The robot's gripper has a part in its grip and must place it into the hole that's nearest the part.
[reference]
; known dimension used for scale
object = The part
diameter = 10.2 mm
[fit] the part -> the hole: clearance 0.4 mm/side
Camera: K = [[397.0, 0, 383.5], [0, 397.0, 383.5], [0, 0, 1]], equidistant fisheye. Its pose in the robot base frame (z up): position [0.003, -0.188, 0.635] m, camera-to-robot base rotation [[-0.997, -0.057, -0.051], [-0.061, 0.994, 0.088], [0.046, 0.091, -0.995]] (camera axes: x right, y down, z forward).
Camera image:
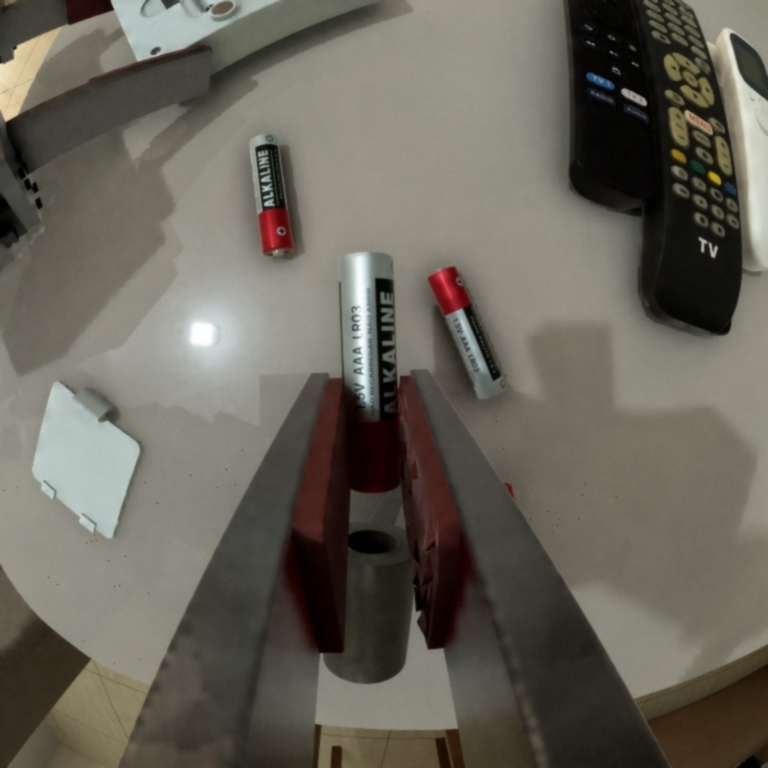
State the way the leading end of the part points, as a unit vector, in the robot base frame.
[-0.10, 1.00, -0.01]

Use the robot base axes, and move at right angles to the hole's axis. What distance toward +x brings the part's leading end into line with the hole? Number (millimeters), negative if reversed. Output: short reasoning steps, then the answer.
Move to the right ≈ -0.1 mm, along [-1.00, 0.00, 0.04]
Move further from the camera ≈ 2.8 mm, along [-0.04, 0.00, -1.00]
x: -0.1 × -1.0 + 2.8 × -0.04 = 0.0 mm
Answer: 0.0

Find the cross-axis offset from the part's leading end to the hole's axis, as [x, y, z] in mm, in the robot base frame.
[0.0, 0.0, -2.8]

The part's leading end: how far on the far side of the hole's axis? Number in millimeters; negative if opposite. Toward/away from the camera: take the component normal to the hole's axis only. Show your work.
Leading end at [374, 490], hole at [370, 541]
Gap along the axis ≈ 12.8 mm
Pushed straight in, it lands at [370, 547]
Its miss has a component of 6.3 px nearer to the camera
Scale that way ≈ 2.23 px/mm
Offset = 6.3 / 2.23 = 2.8 mm
Answer: -2.8

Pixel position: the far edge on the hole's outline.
[371, 530]

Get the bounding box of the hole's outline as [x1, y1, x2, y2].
[344, 530, 396, 554]

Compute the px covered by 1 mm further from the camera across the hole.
2.2

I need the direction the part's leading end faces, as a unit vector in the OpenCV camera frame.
[0.04, 0.99, 0.10]

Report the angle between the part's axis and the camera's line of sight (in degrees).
69

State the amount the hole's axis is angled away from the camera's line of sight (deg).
62

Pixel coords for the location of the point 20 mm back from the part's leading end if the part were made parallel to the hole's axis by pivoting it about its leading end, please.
[380, 387]

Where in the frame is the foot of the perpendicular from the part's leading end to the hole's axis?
[374, 485]
